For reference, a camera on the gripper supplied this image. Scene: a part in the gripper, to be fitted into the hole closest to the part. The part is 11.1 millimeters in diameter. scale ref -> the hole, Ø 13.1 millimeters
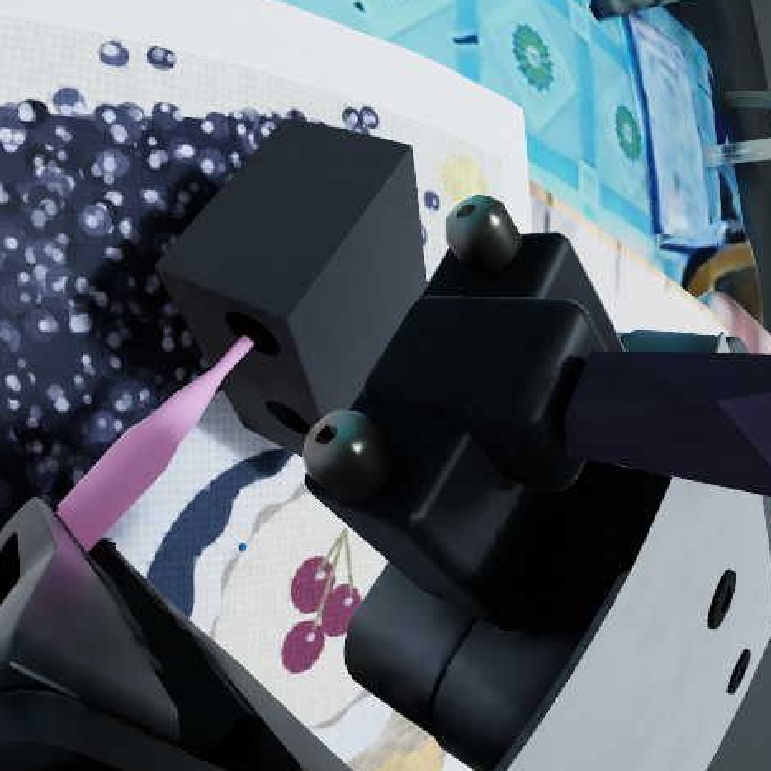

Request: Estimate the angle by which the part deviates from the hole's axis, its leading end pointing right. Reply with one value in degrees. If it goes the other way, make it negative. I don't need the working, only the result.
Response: 6
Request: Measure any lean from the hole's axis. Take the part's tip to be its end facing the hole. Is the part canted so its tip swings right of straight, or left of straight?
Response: Right
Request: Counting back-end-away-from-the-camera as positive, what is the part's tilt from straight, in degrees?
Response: 19 degrees
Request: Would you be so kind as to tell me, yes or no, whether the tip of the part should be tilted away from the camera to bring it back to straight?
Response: Yes
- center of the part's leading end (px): [249, 339]
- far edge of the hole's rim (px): [245, 343]
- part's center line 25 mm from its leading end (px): [163, 432]
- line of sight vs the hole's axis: 68°
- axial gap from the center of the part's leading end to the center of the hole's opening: 1 mm
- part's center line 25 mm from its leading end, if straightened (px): [173, 439]
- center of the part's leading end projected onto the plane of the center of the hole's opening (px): [252, 334]
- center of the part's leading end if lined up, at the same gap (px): [248, 338]
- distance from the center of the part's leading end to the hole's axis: 0 mm
